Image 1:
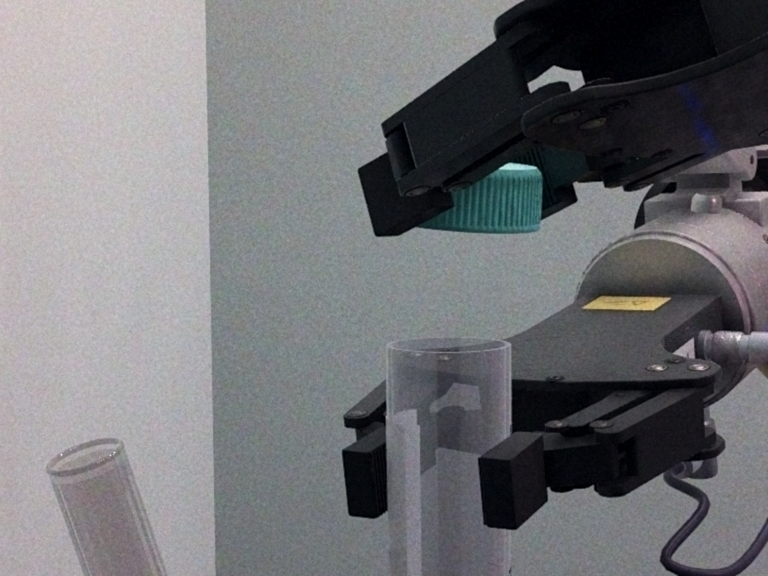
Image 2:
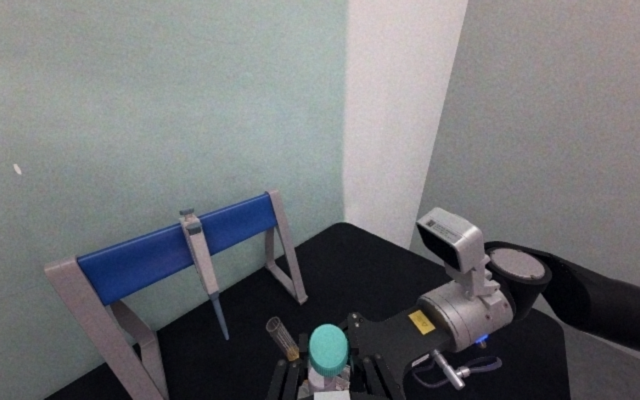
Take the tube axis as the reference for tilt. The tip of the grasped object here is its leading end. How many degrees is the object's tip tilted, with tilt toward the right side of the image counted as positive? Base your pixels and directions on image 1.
-4°
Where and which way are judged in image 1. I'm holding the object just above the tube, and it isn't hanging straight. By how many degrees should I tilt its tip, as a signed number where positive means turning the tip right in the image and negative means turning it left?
4°
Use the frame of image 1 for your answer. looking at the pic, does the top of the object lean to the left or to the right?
right
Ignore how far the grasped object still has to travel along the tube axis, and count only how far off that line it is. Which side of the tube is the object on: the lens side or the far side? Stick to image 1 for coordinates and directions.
the far side
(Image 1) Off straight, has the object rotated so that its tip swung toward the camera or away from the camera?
Away from the camera
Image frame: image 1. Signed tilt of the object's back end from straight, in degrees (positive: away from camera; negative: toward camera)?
-4°
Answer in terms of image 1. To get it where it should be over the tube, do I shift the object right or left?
left
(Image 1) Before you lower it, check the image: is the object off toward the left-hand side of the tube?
No
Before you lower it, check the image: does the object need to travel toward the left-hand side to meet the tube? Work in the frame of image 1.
Yes
